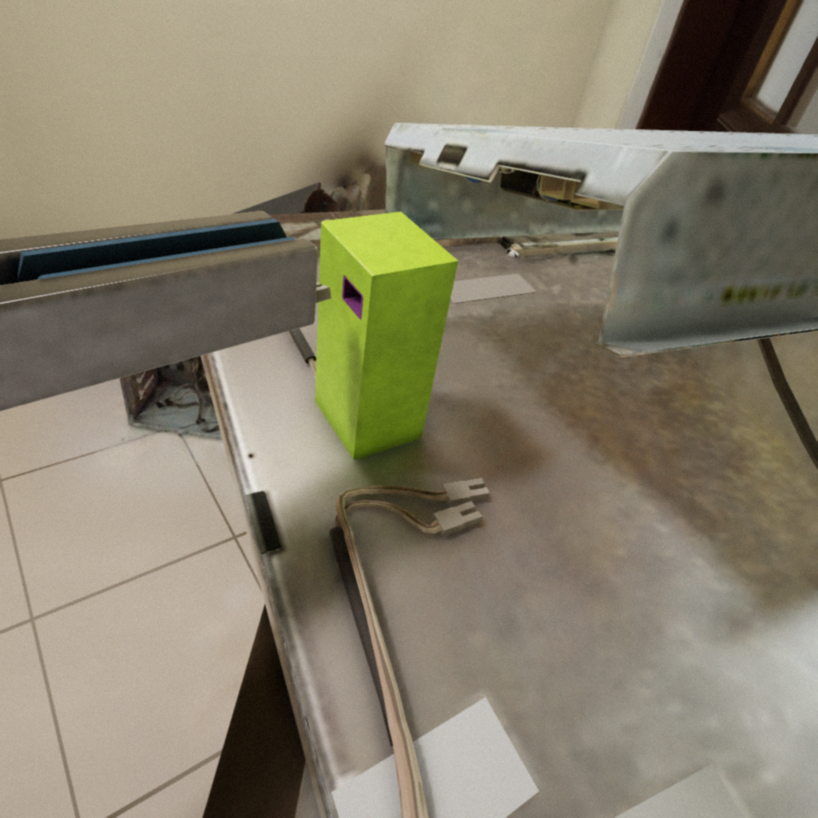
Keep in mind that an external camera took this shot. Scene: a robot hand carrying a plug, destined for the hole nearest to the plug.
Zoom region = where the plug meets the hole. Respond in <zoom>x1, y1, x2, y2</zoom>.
<zoom>290, 230, 400, 340</zoom>
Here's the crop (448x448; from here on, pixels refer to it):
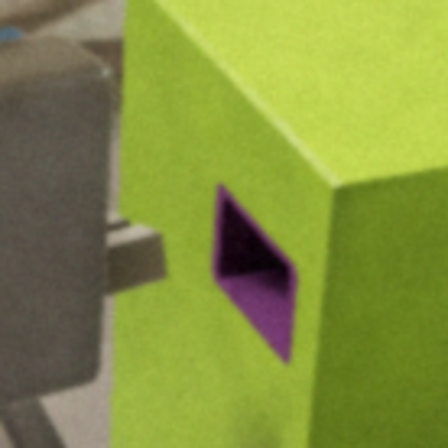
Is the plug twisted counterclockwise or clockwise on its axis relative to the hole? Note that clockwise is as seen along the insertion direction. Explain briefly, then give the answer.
Across its leading end, its midline runs from (135, 219) to (141, 268)
Matched to the hole, that would run from (139, 222) to (137, 266)
So it's rolled about 16° counterclockwise
=> counterclockwise
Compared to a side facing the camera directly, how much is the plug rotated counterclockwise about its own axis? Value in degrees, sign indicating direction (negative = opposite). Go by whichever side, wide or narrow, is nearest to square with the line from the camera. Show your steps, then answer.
Across its leading end, its midline runs from (135, 219) to (141, 268)
Square to the camera, that would run from (131, 219) to (146, 269)
So it's rolled about 21° clockwise
=> -21
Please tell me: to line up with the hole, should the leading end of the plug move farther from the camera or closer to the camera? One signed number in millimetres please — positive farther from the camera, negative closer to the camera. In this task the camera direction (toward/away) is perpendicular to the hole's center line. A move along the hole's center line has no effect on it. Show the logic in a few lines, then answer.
Leading end at (138, 244), hole at (253, 273)
Gap along the axis ≈ 6.6 mm
Pushed straight in, it lands at (233, 227)
Its miss has a component of 10.7 px farther from the camera
Scale that way ≈ 6.38 px/mm
Offset = 10.7 / 6.38 = 1.7 mm
=> -1.7
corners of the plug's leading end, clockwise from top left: (109, 209), (162, 230), (168, 280), (115, 257)
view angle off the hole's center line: 66 degrees
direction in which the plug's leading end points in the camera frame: [0.77, -0.35, 0.53]
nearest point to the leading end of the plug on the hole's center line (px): (158, 291)
